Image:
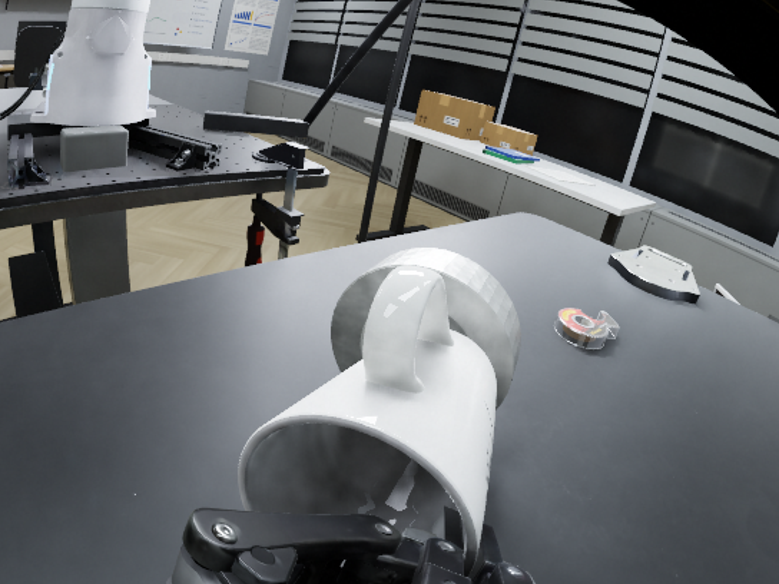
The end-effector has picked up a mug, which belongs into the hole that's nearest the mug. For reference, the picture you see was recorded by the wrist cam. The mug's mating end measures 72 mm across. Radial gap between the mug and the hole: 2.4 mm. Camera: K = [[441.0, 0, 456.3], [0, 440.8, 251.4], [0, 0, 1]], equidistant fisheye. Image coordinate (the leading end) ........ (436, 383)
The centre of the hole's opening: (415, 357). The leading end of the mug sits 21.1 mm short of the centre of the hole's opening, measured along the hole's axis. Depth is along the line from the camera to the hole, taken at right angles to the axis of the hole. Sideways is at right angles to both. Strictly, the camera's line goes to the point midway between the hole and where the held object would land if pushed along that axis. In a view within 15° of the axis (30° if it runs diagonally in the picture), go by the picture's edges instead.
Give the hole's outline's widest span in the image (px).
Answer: 122
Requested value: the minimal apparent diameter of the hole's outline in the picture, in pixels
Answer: 98
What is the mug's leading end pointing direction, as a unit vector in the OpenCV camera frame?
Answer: [0.19, -0.10, 0.98]
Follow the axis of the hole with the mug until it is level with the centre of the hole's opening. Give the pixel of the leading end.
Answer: (446, 365)
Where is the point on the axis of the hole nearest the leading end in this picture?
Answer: (403, 374)
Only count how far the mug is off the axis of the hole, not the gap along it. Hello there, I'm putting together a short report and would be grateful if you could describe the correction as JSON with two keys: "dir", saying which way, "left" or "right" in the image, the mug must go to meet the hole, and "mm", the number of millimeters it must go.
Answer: {"dir": "left", "mm": 19}
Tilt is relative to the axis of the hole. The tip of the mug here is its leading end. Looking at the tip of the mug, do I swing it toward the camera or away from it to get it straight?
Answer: Toward
